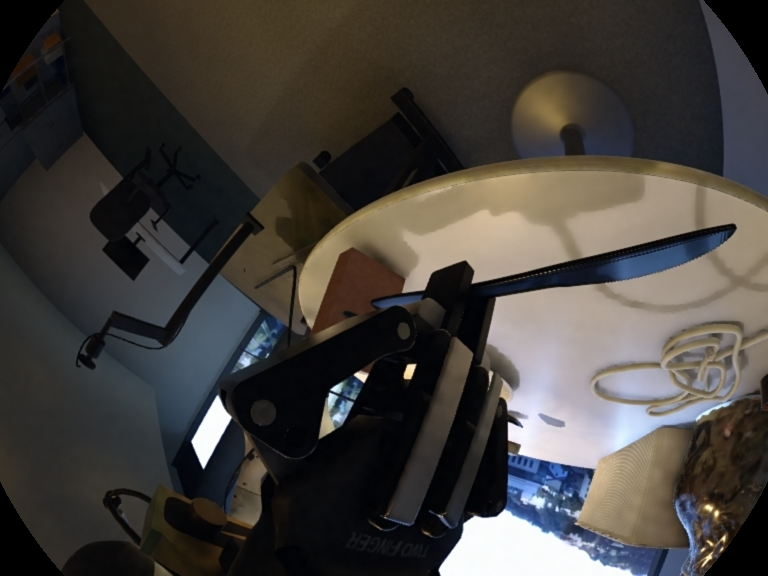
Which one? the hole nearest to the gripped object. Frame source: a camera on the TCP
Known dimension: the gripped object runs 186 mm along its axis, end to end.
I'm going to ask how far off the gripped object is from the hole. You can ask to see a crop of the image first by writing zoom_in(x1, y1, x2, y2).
zoom_in(330, 220, 450, 340)
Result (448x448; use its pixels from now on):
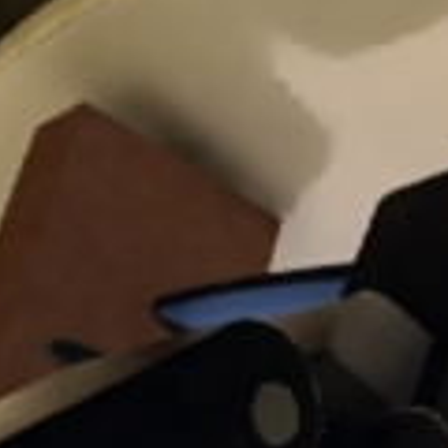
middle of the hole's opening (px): (100, 371)
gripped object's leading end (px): (174, 328)
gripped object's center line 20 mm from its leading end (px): (247, 317)
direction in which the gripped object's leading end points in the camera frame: [-0.59, 0.15, 0.79]
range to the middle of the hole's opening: 20.8 cm
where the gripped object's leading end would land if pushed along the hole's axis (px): (107, 340)
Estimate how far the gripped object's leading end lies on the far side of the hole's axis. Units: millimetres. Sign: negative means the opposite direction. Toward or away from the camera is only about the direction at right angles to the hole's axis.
2.5
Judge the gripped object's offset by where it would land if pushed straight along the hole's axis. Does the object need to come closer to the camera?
Yes.
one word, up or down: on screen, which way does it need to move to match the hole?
down
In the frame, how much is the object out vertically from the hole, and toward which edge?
5.5 mm, toward the top edge
